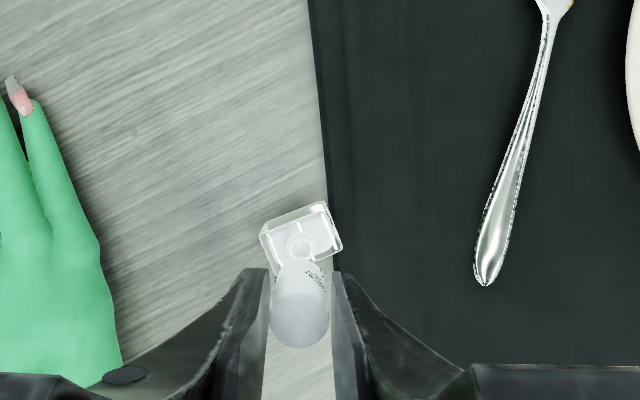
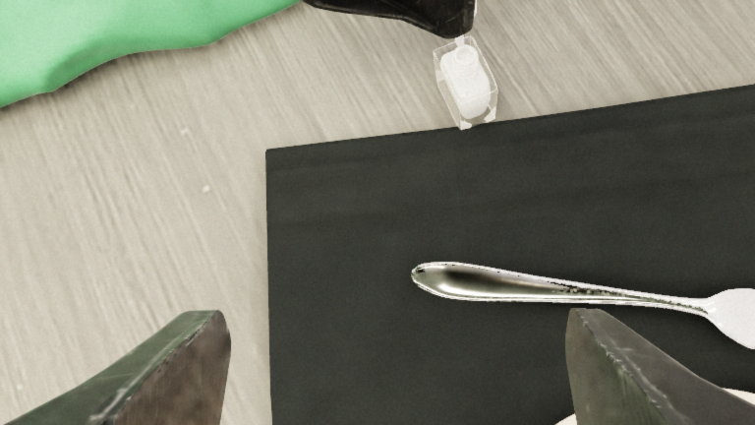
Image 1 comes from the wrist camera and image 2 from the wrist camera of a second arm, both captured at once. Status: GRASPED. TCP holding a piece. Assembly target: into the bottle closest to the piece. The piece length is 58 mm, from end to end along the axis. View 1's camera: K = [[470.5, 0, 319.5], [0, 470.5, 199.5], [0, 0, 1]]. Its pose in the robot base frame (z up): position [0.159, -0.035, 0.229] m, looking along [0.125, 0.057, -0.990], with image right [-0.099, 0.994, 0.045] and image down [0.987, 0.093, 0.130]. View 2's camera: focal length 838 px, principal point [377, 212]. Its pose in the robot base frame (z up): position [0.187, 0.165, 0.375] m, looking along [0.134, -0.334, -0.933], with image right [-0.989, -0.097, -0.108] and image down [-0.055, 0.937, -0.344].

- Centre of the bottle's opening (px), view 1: [301, 249]
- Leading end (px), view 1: [301, 259]
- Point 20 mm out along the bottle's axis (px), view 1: [301, 263]
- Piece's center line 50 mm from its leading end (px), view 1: [299, 309]
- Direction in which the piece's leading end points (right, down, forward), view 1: [-0.03, -0.15, 0.99]
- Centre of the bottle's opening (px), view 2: [464, 54]
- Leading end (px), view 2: [460, 45]
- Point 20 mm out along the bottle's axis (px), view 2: [464, 29]
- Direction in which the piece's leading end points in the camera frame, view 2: [0.13, 0.35, 0.93]
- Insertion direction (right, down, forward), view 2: [0.11, 0.34, 0.93]
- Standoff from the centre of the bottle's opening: 7.2 mm
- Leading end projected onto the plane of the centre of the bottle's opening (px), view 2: [460, 54]
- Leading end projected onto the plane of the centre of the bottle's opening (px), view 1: [300, 254]

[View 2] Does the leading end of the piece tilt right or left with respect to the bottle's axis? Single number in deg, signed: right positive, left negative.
1.4

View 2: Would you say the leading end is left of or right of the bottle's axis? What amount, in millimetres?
Left, 2.0 mm

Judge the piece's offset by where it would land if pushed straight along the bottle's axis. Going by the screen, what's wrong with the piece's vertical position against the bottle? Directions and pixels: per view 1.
It's low

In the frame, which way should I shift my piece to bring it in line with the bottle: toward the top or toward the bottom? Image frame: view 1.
top
